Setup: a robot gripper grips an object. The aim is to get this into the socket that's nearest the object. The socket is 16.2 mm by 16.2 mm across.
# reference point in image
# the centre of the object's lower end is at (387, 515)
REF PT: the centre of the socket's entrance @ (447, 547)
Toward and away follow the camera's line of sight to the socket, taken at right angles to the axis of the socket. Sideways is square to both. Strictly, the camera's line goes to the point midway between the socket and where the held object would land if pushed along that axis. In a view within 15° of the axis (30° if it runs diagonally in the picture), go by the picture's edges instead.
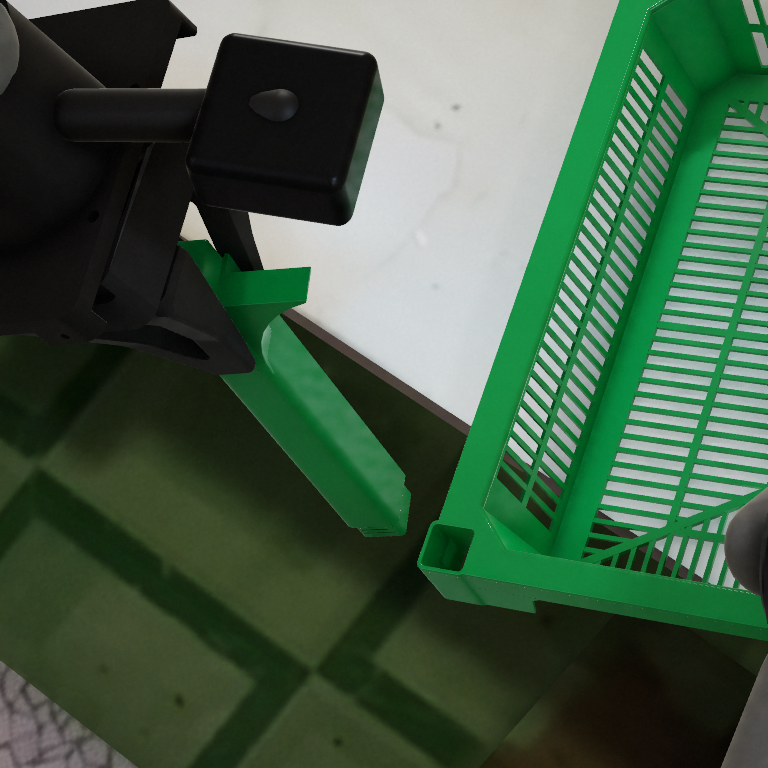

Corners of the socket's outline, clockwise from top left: (434, 523), (475, 530), (461, 572), (419, 564)
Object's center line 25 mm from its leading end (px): (360, 483)
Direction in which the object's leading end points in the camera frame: [0.35, 0.46, 0.81]
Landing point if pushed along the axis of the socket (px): (417, 551)
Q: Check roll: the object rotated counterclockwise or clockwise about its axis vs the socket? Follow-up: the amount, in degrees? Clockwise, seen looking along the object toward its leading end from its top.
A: 12° counterclockwise
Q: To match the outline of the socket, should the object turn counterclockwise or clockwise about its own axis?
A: Clockwise
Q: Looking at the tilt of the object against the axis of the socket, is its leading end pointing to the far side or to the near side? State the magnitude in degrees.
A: 1° to the far side
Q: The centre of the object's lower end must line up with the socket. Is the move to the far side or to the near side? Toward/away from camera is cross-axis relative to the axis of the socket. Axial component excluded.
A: Near side
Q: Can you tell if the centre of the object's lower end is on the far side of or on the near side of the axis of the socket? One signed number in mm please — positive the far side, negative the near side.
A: 6.7
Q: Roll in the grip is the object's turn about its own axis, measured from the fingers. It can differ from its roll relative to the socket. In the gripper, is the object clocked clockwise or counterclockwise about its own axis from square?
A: Counterclockwise
